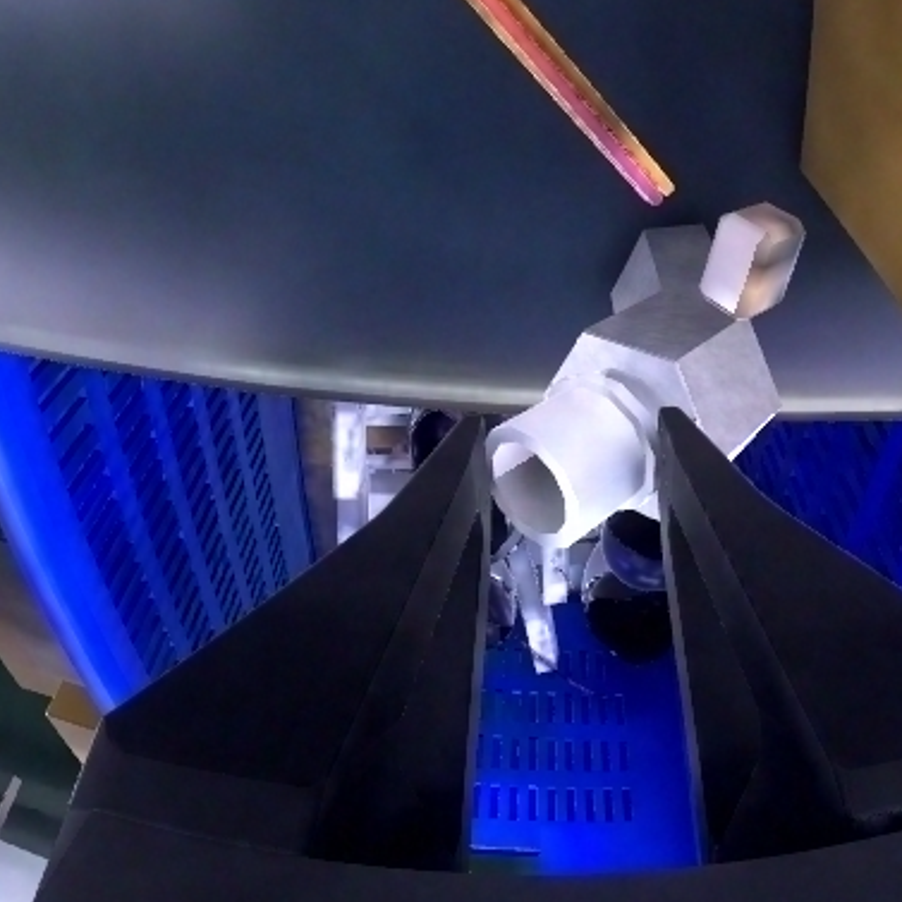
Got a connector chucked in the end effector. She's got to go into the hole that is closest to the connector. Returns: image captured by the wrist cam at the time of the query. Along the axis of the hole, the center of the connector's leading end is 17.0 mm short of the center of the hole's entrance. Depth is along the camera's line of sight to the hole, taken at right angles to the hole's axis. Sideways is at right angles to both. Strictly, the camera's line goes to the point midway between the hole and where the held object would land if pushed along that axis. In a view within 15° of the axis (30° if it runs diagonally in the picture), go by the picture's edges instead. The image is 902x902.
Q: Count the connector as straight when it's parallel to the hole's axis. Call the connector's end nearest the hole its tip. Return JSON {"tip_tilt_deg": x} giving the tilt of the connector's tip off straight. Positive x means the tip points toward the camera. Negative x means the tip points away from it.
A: {"tip_tilt_deg": 4}
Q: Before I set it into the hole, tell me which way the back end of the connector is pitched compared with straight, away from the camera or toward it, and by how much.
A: Away from the camera by 4°
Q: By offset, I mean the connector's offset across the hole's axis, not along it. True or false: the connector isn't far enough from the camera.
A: True
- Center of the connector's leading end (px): (605,439)
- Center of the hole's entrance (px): (622,429)
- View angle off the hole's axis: 45°
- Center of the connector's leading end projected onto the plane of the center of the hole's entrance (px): (664,399)
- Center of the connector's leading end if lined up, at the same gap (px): (563,469)
